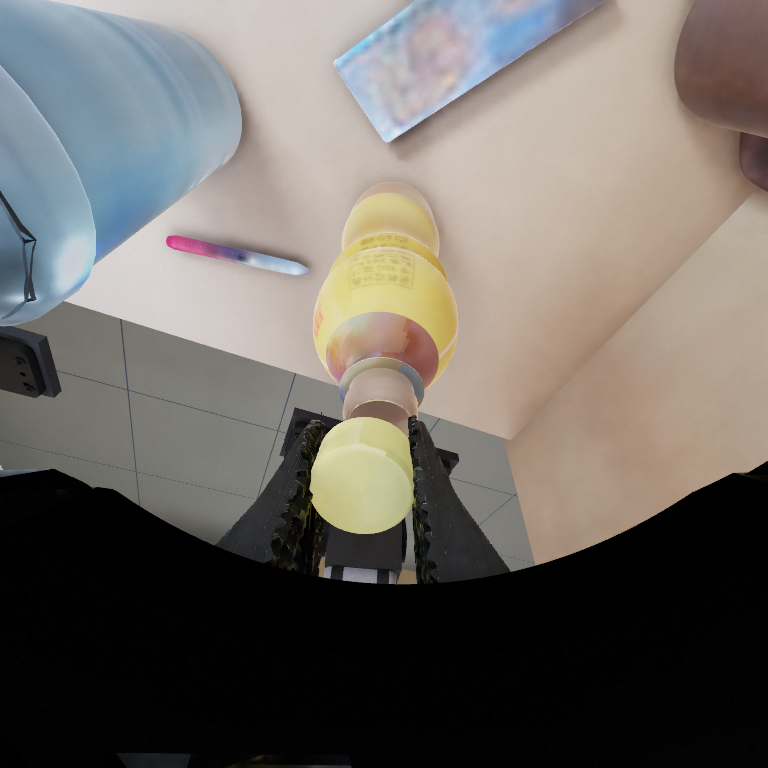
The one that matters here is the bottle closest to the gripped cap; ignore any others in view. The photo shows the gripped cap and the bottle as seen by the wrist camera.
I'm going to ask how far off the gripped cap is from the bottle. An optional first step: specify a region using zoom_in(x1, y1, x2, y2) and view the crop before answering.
zoom_in(250, 330, 440, 520)
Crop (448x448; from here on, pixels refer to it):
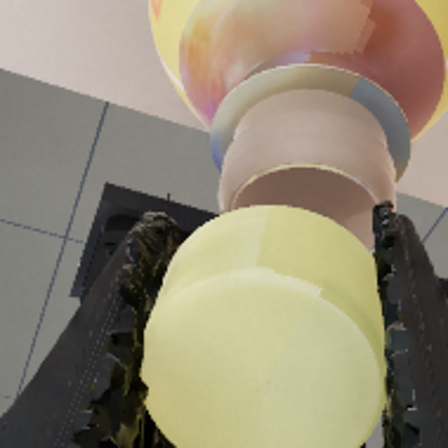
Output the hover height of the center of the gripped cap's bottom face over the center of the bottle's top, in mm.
16.7
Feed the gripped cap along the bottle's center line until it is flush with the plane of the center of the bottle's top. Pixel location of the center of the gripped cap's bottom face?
(284, 215)
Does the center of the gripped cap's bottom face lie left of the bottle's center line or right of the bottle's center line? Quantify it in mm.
3.3 mm left
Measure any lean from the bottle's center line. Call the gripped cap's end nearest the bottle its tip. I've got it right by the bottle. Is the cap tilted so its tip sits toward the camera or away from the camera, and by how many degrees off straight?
Tip away from the camera, 21°
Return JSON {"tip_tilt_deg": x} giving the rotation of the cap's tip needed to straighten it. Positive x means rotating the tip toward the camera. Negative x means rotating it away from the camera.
{"tip_tilt_deg": 21}
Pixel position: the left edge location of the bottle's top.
(221, 213)
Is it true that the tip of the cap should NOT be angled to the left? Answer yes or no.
no
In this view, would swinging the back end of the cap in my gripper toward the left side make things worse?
Yes
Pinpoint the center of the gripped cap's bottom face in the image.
(276, 306)
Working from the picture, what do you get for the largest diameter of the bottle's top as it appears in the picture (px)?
168
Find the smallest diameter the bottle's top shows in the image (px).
114
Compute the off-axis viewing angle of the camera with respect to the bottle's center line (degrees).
47
